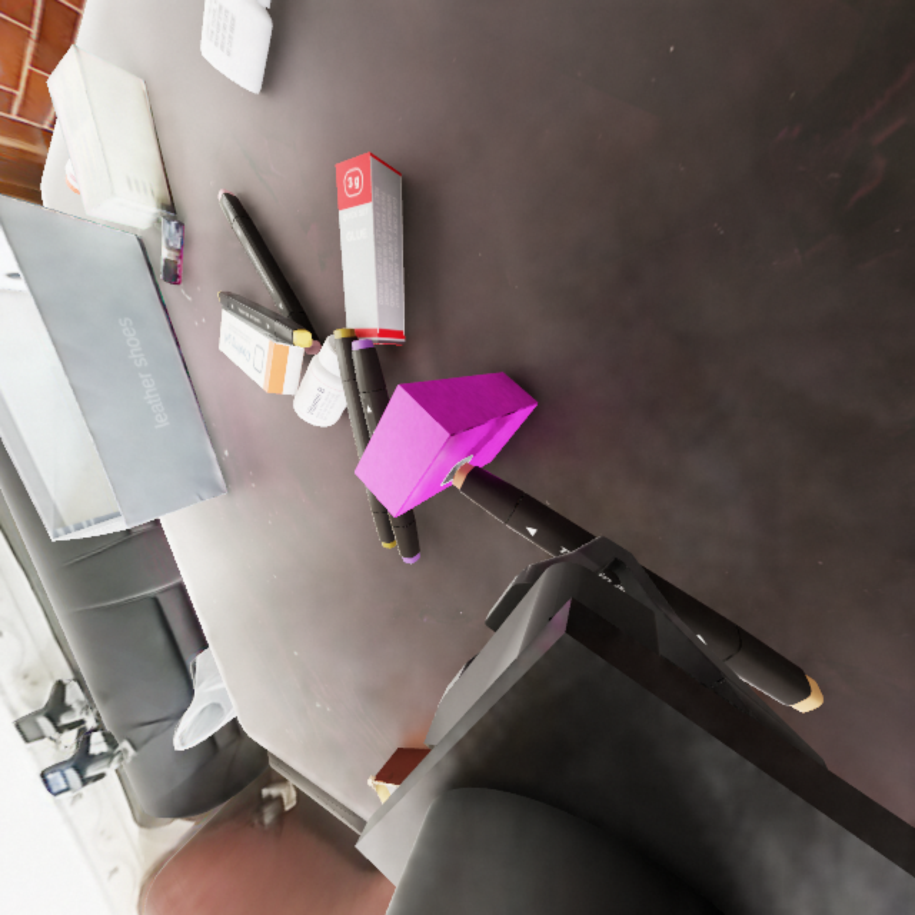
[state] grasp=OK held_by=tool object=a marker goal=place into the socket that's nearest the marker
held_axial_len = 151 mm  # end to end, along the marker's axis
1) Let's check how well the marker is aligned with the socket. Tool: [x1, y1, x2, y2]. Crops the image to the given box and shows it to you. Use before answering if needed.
[370, 420, 540, 590]
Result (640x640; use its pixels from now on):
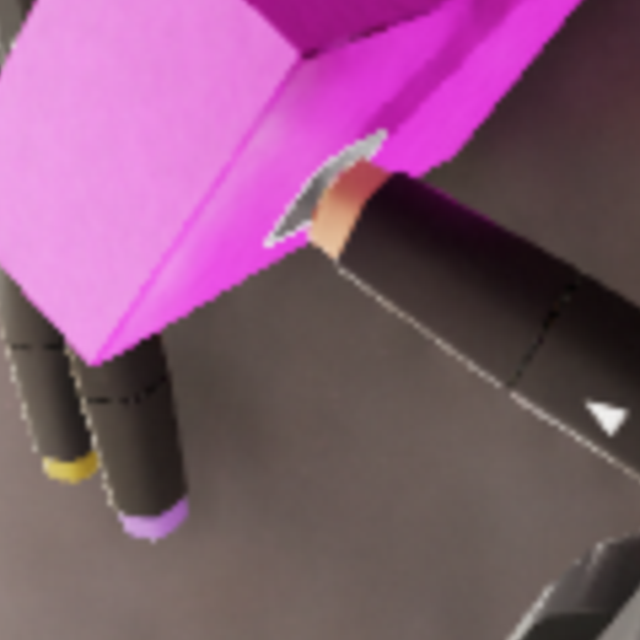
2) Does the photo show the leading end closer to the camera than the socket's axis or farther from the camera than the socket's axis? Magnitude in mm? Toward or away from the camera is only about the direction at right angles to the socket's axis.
Unclear from this view: probably between 10.0 mm closer and 4.0 mm farther. I'd look again from closer, or from another side.
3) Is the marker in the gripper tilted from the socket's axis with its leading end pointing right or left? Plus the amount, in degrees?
left, 12 degrees
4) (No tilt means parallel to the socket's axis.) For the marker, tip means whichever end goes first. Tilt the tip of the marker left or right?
Right
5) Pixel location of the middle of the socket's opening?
(327, 187)
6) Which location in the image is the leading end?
(332, 194)
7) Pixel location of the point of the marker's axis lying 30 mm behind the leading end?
(544, 331)
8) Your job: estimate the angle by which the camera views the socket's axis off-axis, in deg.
78 degrees
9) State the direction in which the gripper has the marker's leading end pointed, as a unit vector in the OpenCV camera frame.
[-0.82, -0.52, 0.23]
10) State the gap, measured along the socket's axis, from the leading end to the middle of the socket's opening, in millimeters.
1.8 mm
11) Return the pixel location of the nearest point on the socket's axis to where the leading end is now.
(336, 197)
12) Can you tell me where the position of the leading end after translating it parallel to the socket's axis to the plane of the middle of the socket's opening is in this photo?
(322, 184)
